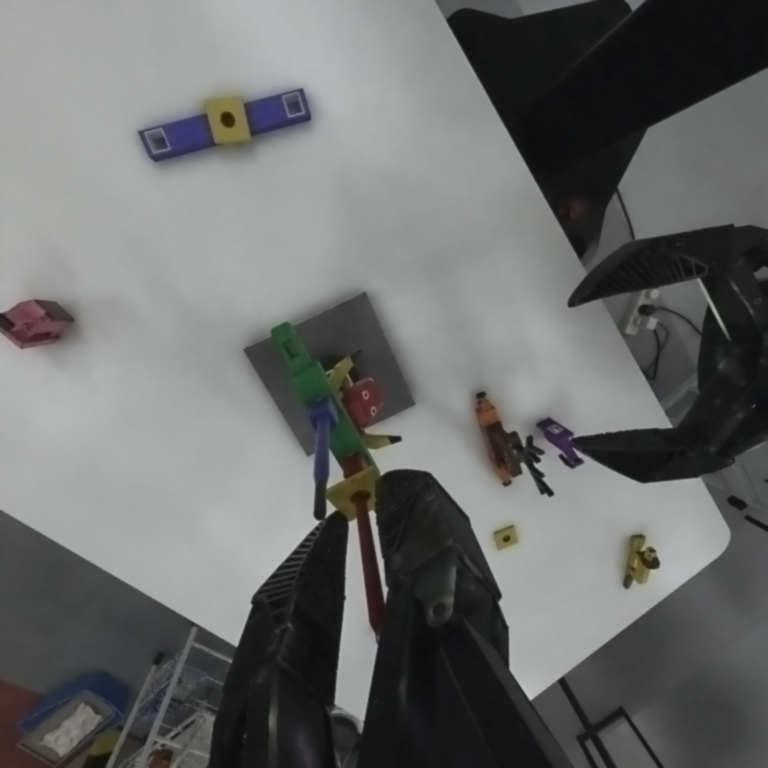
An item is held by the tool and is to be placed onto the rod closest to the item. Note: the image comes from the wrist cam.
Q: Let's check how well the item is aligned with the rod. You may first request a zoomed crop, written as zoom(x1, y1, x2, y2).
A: zoom(310, 440, 420, 550)
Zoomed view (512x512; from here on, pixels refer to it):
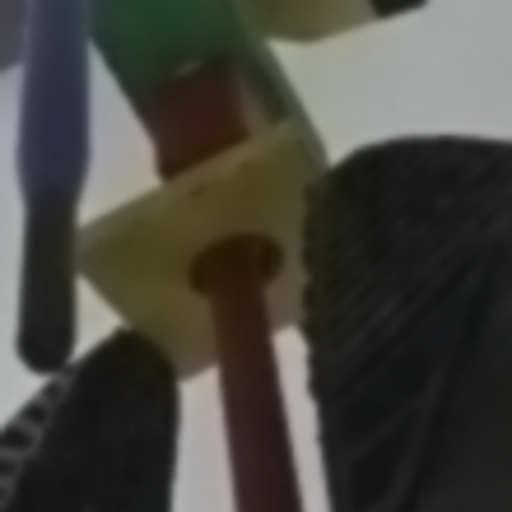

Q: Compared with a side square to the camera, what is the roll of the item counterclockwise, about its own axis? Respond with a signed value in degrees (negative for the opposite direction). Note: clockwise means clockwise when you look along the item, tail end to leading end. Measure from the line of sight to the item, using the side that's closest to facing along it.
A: 16

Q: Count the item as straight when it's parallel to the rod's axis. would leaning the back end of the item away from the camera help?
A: no

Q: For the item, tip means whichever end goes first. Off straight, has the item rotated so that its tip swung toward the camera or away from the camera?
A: Toward the camera

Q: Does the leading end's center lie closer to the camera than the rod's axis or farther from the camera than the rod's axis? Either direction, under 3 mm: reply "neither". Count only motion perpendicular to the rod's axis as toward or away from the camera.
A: neither
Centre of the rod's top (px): (220, 185)
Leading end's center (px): (230, 243)
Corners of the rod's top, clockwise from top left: (151, 170), (242, 123), (287, 200), (198, 247)
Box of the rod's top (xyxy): [151, 123, 287, 247]
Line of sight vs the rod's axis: 32°
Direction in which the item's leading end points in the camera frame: [-0.27, -0.52, 0.81]
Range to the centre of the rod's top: 19.3 cm
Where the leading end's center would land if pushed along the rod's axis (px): (221, 187)
